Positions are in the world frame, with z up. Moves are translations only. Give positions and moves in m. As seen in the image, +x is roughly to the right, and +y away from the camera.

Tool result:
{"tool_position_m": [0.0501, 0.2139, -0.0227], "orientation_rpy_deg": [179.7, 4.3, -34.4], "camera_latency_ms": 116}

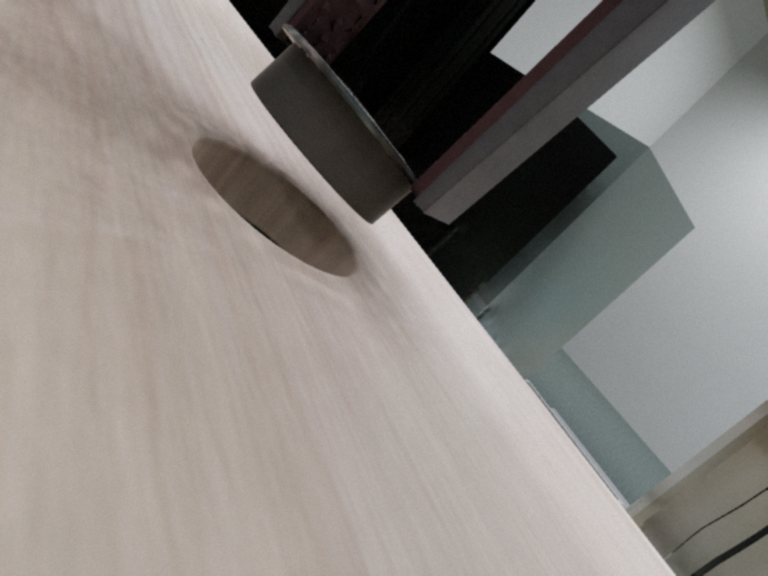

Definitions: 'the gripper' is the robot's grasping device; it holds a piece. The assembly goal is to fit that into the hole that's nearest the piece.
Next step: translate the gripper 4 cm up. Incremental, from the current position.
[0.0000, 0.0000, 0.0400]
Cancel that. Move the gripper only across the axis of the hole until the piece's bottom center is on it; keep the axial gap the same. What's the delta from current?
[0.0009, -0.0104, 0.0000]
